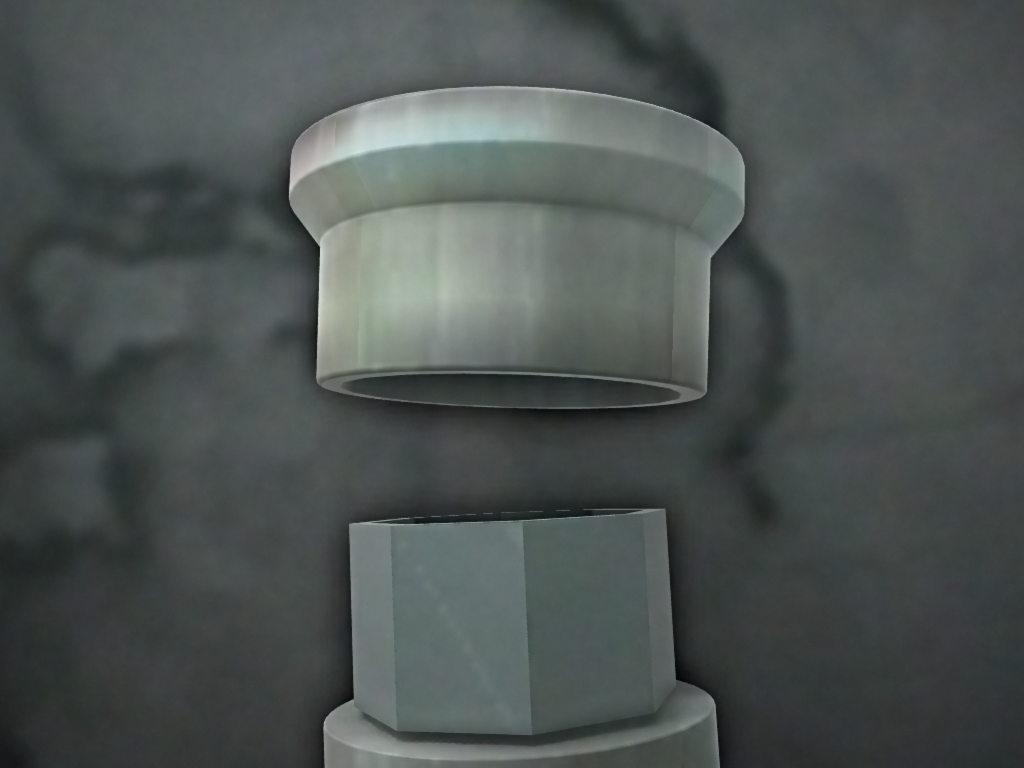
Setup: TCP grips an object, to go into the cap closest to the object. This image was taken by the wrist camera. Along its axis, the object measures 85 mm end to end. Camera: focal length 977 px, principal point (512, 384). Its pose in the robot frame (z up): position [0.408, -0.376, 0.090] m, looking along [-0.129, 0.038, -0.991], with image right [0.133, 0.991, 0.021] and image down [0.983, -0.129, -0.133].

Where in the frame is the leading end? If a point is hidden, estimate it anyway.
(509, 515)

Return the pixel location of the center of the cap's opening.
(511, 393)

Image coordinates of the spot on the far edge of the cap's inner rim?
(511, 406)

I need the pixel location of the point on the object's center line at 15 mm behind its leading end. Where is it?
(519, 718)

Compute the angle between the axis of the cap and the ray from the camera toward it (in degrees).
85 deg

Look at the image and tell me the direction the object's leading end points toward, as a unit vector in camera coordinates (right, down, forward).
[-0.05, -0.99, 0.11]

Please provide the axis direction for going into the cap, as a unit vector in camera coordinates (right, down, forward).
[0.03, -0.99, 0.10]

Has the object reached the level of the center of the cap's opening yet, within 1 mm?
no

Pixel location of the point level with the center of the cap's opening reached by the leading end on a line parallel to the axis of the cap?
(512, 395)

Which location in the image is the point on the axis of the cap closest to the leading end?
(508, 515)

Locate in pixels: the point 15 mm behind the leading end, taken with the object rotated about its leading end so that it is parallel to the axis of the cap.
(503, 718)

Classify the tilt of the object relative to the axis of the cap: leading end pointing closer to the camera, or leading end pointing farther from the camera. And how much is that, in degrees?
0 deg

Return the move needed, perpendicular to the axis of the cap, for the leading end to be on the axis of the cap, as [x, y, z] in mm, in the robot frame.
[0.0, -0.1, 1.6]

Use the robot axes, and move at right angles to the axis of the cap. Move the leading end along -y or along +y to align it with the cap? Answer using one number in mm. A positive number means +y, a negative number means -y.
-0.1

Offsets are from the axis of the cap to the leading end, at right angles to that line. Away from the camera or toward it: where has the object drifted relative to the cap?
Away from it

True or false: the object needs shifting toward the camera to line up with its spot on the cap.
True

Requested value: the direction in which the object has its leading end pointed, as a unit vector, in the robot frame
[-1.00, 0.08, 0.02]

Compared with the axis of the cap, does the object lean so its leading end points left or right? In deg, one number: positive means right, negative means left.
-5

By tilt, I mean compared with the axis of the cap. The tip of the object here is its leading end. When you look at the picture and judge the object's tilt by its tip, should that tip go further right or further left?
The tip should go further right.

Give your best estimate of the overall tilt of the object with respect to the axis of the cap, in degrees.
5 deg
